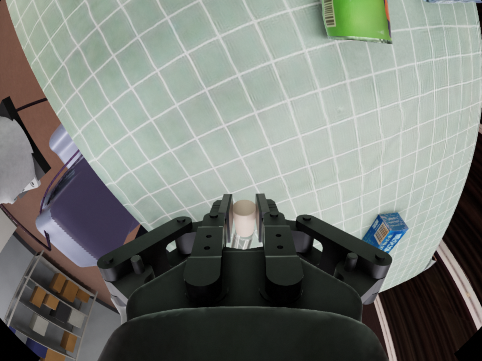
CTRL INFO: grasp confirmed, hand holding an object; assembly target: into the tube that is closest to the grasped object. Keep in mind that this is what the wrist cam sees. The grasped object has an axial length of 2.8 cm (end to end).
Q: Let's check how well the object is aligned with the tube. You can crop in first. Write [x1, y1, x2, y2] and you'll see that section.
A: [200, 160, 300, 260]
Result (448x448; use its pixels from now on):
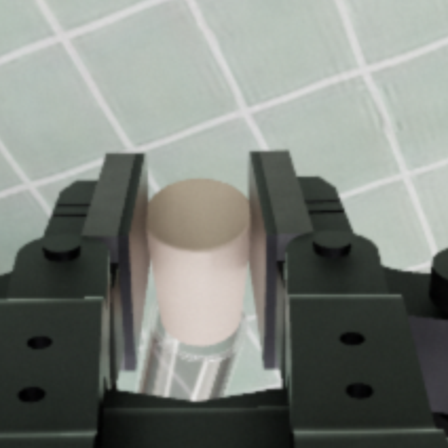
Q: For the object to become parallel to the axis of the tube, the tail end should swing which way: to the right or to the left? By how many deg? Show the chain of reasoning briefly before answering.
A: Leading end at (201, 316)
20 mm back along its center line: (199, 244)
If it were straight, that would be at (219, 246)
The difference has a component of 19.8 px to the left
At about 5.64 px/mm, that's 19.8 / 5.64 = 3.5 mm
Its tail end leans asin(3.5 / 20) = 10° that way, so its leading end points to the right
So: right, 10°
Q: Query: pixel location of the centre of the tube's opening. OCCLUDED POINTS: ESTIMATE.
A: (199, 319)
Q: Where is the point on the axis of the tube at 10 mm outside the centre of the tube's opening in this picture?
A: (207, 286)
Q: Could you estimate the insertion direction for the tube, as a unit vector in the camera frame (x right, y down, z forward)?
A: [-0.15, 0.79, 0.60]
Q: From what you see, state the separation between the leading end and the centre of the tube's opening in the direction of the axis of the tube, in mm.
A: 3.0 mm
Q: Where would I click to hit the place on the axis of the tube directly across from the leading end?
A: (201, 310)
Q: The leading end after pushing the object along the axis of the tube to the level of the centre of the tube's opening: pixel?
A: (198, 325)
